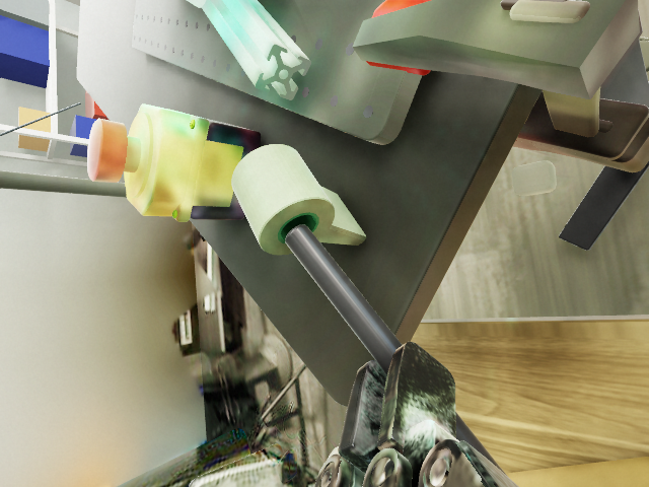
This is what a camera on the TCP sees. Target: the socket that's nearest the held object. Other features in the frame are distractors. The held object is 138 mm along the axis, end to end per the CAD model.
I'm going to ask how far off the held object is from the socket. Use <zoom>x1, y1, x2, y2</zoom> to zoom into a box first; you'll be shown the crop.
<zoom>220, 170, 360, 310</zoom>
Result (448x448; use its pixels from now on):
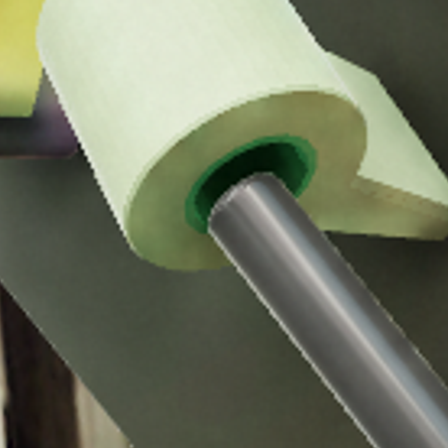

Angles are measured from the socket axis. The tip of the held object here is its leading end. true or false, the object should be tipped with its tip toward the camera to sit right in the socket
false

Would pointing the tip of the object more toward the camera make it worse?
Yes

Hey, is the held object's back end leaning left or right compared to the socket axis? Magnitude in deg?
8 degrees right

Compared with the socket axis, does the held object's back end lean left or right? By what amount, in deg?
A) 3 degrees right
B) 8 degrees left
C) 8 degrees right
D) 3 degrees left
C

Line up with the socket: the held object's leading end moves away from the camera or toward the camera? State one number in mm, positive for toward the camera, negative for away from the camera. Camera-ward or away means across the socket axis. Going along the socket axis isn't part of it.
-3.9

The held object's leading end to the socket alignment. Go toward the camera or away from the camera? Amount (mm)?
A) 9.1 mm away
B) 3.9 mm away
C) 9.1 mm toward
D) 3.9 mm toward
B

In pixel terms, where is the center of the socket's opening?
[251, 187]

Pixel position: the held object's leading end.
[237, 195]

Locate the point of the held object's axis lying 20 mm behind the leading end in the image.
[332, 316]

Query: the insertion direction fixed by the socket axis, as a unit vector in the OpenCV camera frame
[-0.45, -0.75, 0.48]

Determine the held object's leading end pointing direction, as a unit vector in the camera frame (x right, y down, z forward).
[-0.61, -0.75, 0.25]

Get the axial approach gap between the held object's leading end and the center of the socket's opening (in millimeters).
2.6

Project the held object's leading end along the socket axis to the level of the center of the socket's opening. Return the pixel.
[229, 180]
